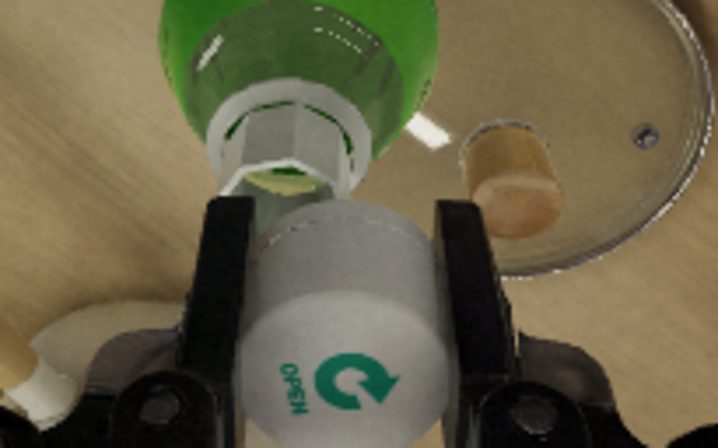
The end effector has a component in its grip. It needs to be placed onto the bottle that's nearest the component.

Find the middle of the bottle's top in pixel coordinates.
[282, 212]

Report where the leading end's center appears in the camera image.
[343, 280]

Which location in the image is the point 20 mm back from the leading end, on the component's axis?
[343, 379]

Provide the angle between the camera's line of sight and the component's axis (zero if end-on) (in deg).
39°

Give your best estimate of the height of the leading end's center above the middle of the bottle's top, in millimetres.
26.9 mm

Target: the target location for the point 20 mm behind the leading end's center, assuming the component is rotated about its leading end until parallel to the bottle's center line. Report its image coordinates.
[341, 390]

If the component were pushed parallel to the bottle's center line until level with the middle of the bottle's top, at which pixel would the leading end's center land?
[345, 167]

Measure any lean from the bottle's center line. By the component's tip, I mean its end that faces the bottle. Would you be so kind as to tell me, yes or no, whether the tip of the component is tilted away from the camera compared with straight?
Yes

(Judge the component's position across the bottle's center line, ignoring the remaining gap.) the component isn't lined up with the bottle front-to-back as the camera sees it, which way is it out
forward, toward the camera

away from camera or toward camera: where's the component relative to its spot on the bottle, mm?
toward camera, 11.1 mm

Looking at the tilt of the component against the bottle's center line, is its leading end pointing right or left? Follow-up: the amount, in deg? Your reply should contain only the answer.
0°
